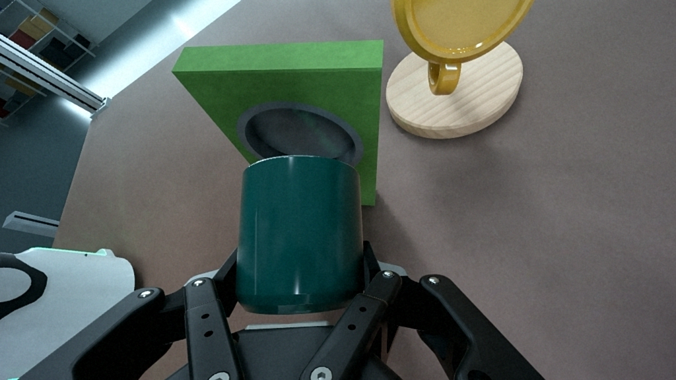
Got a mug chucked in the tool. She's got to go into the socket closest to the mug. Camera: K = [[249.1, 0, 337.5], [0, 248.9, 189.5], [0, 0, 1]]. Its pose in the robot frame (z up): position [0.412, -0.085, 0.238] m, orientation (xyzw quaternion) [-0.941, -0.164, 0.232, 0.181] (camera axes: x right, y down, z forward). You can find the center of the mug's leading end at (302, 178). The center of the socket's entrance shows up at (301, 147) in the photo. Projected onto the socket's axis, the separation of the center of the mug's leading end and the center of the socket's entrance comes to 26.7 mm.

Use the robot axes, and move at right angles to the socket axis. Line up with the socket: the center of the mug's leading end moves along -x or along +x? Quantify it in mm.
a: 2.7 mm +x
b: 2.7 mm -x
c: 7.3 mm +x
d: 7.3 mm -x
d
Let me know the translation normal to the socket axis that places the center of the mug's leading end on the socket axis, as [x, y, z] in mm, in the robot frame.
[-7.3, -2.4, -2.0]
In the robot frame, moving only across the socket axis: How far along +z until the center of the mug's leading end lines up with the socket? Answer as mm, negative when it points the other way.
-2.0
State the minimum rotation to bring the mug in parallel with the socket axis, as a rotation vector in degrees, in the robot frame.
[-9, -3, -5]
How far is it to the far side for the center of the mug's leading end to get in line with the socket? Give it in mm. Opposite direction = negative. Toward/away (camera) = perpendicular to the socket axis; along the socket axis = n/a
6.1
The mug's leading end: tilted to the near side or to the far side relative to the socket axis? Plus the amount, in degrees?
Near side, 5°
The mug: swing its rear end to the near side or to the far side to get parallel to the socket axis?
Near side
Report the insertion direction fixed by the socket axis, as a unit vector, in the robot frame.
[-0.31, 0.95, 0.00]
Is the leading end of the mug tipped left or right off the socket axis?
Left
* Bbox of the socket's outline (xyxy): [245, 108, 355, 173]
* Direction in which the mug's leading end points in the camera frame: [-0.04, -0.96, 0.29]
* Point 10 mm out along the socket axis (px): (298, 159)
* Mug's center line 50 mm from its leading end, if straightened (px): (287, 258)
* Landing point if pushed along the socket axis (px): (309, 144)
